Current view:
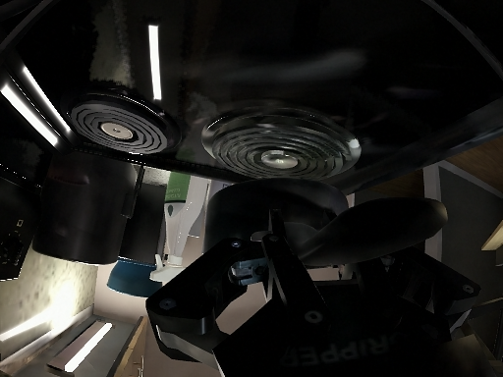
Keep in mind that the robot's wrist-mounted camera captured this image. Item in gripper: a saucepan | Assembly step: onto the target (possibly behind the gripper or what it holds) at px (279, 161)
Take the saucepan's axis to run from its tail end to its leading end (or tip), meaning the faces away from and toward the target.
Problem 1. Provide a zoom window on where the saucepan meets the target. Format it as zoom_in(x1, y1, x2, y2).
zoom_in(110, 60, 360, 310)
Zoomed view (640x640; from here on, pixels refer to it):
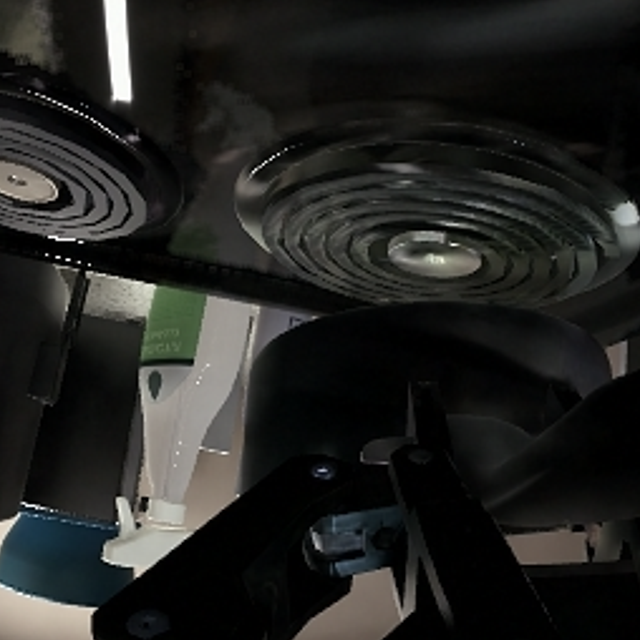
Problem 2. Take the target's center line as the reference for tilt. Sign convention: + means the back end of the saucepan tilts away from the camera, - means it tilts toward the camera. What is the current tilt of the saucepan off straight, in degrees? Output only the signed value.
-6
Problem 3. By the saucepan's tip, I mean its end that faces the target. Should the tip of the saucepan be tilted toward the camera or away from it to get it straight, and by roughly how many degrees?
Toward the camera, 6°
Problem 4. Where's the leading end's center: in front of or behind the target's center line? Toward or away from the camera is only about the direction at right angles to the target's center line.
Behind
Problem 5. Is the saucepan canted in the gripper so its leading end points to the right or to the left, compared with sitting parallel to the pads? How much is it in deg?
Hard to tell from this view: probably between 17° left and 19° right. A closer look or another angle would help.
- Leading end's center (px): x=429, y=364
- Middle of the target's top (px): x=435, y=260
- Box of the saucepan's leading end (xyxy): [266, 297, 591, 405]
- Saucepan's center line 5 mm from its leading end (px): x=429, y=373
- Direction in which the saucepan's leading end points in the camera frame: [0.01, -0.93, 0.37]
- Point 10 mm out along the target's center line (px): x=433, y=277
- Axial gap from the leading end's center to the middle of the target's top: 52.2 mm
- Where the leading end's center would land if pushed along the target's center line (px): x=439, y=271
